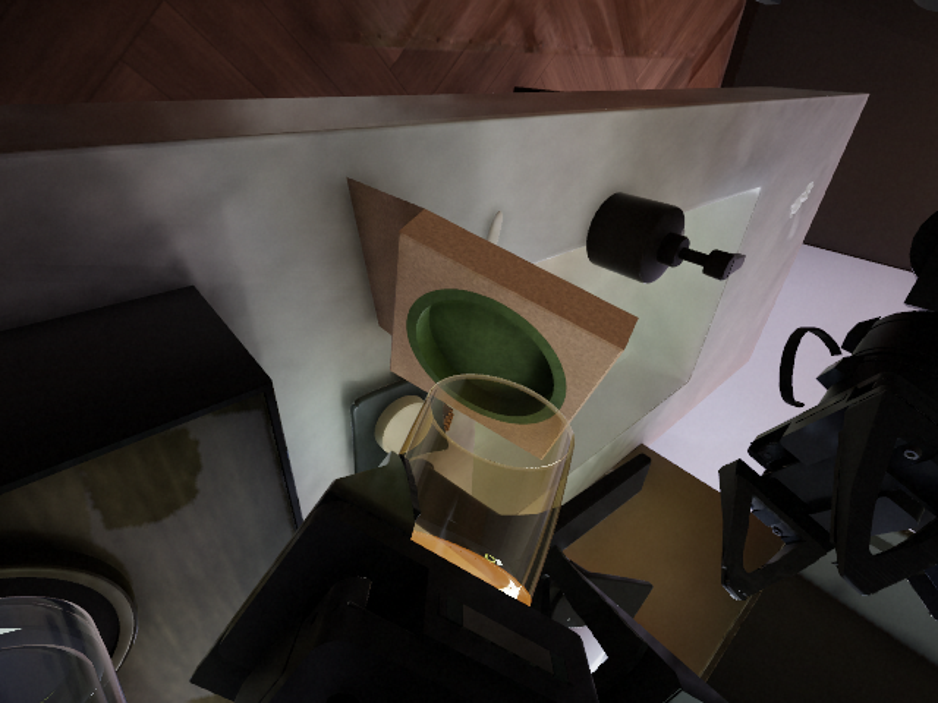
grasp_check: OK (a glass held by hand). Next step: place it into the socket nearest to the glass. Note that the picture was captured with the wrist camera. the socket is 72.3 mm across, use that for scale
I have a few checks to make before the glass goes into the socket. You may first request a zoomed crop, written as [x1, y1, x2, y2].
[320, 260, 740, 680]
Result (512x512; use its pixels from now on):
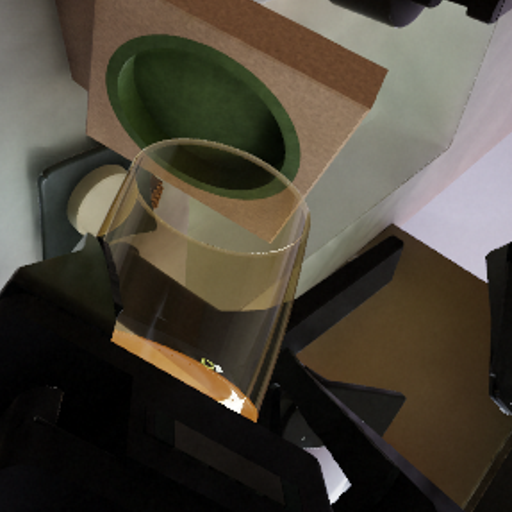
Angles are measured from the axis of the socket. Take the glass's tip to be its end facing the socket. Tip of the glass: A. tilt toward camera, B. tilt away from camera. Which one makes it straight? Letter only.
A
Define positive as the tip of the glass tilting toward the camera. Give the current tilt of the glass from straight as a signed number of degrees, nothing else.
-3
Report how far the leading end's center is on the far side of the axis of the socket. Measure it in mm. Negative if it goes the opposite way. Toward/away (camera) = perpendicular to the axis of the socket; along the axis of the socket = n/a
+12.6
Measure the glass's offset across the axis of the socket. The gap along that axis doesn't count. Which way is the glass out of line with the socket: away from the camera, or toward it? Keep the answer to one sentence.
It is out of line away from the camera.
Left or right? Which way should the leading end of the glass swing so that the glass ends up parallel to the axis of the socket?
right
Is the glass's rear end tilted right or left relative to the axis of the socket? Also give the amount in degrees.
right, 9°
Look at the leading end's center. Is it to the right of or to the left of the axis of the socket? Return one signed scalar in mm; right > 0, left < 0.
+22.5
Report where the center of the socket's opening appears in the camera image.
(196, 125)
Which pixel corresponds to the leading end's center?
(217, 201)
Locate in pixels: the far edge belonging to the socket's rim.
(173, 167)
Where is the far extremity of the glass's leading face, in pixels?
(190, 238)
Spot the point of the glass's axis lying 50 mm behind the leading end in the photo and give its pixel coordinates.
(172, 324)
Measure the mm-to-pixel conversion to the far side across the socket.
1.5
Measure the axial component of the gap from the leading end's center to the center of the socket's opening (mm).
15.9 mm
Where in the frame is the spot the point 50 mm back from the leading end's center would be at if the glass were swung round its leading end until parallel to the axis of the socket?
(149, 314)
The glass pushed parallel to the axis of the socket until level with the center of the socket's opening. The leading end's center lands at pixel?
(234, 171)
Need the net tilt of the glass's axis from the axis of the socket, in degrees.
10°
